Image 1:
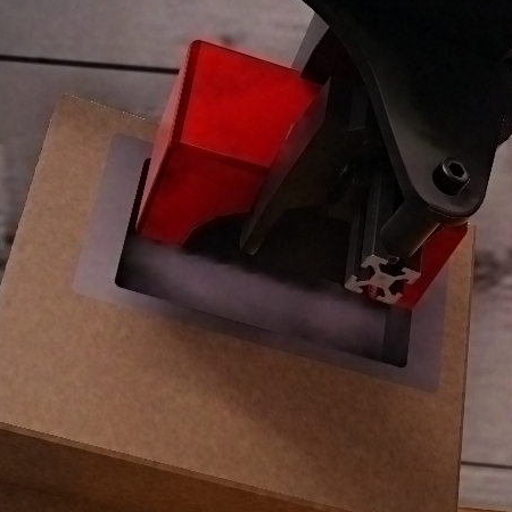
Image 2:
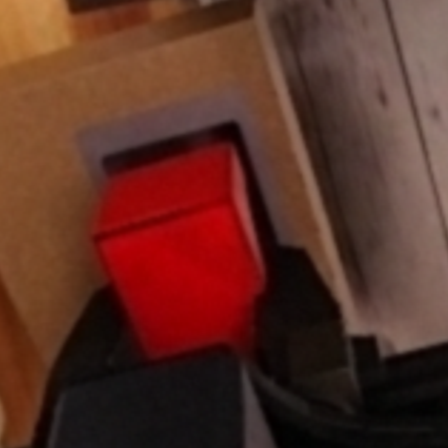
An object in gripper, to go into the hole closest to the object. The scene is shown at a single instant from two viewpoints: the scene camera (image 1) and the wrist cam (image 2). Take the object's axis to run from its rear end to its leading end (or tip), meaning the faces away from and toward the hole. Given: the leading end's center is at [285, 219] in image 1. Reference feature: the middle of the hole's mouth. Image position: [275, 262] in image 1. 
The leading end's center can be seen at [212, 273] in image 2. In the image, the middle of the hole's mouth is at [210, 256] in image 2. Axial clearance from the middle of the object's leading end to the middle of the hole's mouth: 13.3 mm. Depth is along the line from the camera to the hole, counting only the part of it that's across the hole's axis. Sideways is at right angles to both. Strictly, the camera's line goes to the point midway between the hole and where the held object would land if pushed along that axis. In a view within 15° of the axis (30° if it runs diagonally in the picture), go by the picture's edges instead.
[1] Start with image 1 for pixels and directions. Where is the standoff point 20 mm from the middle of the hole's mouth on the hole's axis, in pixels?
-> [305, 214]
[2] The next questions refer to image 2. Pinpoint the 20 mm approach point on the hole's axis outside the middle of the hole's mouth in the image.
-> [204, 299]
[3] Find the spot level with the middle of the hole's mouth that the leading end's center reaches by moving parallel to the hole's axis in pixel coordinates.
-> [216, 245]
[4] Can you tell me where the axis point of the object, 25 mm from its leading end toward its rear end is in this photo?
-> [209, 330]
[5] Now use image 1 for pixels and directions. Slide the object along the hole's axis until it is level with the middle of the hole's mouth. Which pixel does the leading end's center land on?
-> [266, 250]
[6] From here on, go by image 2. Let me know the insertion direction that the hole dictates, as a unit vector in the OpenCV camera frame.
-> [0.06, -0.44, 0.90]
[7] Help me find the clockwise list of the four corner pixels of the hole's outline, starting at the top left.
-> [99, 157], [237, 119], [313, 346], [188, 375]
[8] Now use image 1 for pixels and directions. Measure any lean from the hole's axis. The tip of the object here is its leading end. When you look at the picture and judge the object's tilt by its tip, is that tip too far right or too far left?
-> The tip is too far right.
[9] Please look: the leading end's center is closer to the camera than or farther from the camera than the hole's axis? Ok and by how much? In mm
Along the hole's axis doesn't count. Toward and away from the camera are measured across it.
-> farther, 1.4 mm
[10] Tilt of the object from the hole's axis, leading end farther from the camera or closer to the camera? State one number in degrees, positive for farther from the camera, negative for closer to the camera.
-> -3
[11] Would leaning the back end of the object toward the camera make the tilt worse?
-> No
